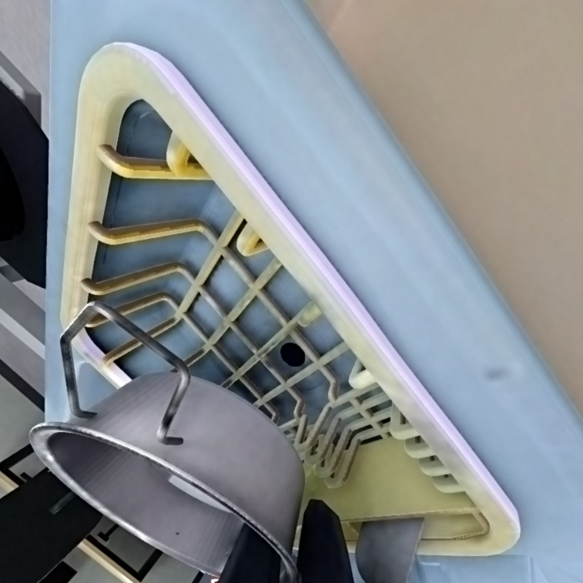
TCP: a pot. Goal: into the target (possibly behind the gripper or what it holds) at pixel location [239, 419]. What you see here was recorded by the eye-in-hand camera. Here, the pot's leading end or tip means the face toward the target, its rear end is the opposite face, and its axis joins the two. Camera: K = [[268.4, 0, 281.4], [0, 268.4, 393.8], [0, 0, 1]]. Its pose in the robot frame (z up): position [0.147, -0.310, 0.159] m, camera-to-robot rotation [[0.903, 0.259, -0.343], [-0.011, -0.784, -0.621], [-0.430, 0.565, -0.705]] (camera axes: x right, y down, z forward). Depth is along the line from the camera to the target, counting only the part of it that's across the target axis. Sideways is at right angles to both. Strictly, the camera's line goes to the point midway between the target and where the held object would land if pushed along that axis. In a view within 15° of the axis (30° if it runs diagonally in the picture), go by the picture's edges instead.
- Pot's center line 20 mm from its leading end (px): [187, 486]
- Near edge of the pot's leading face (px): [253, 401]
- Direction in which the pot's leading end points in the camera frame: [0.34, -0.64, 0.69]
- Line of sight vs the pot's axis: 63 degrees
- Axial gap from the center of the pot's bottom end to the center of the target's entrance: 10.3 mm
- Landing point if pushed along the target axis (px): [227, 431]

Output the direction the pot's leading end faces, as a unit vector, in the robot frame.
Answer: [-0.09, 0.06, -0.99]

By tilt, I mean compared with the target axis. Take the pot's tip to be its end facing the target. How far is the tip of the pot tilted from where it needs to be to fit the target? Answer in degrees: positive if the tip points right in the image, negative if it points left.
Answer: -7°

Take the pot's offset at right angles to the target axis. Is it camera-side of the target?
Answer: No.

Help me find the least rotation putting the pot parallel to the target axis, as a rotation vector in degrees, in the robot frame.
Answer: [-4, -5, 0]
